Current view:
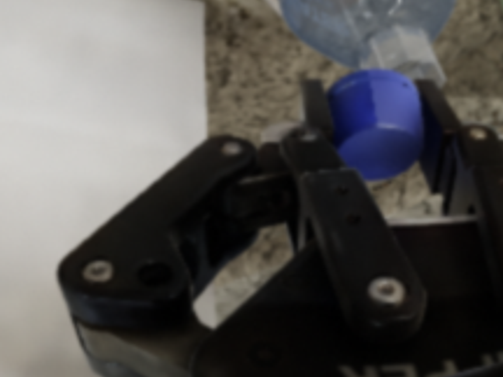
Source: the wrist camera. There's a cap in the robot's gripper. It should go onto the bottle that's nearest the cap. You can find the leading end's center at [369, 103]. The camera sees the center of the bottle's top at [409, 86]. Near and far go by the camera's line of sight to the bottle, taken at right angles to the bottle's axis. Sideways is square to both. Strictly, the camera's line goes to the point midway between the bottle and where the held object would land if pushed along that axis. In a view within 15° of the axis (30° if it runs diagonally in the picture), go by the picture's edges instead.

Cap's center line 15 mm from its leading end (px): [375, 138]
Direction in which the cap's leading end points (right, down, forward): [0.00, -0.68, 0.74]
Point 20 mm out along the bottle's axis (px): [426, 131]
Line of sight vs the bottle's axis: 48°
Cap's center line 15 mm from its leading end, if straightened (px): [380, 138]
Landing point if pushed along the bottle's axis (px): [366, 93]
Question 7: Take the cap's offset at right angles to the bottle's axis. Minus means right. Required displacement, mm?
-14.1 mm
